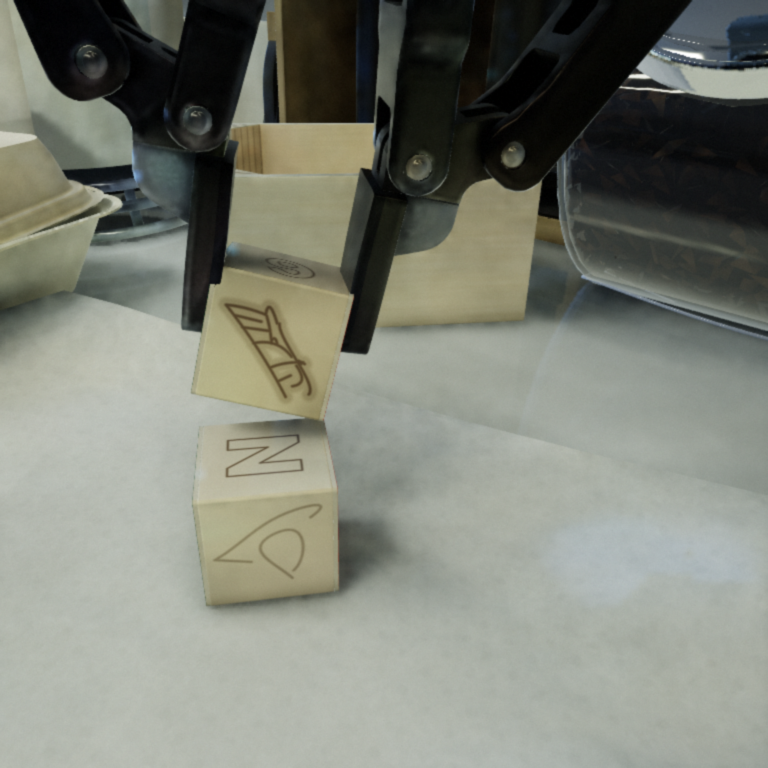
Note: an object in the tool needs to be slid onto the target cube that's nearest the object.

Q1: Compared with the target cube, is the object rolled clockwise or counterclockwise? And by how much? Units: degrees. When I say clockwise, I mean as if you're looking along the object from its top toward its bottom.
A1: clockwise, 8°
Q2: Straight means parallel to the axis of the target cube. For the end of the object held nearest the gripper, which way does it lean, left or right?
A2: right
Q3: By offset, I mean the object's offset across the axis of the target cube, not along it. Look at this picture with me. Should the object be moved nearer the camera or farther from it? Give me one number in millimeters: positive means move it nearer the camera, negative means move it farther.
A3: +18.5 mm
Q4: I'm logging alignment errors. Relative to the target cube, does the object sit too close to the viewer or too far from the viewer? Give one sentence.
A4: It sits too far from the viewer.
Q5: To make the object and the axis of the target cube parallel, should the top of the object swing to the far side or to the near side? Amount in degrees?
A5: near side, 6°
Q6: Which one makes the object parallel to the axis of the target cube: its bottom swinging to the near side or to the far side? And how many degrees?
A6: far side, 6°
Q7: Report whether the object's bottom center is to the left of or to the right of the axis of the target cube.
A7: right
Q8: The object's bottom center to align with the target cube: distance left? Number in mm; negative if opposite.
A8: +1.1
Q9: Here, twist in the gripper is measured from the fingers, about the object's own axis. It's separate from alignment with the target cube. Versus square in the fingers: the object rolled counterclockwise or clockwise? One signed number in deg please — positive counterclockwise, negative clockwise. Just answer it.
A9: -6
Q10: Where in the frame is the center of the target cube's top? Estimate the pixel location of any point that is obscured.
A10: (264,454)
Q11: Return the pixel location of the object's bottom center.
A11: (264,385)
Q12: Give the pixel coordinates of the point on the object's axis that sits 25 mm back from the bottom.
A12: (285,286)
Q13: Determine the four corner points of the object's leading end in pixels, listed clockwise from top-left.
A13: (212,352), (324,377), (323,422), (190,394)
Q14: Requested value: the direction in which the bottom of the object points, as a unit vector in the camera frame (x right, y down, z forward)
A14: [-0.25, 0.91, 0.33]
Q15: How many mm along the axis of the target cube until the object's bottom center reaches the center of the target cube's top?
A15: 7.5 mm
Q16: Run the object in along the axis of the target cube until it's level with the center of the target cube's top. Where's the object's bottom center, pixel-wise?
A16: (265,412)
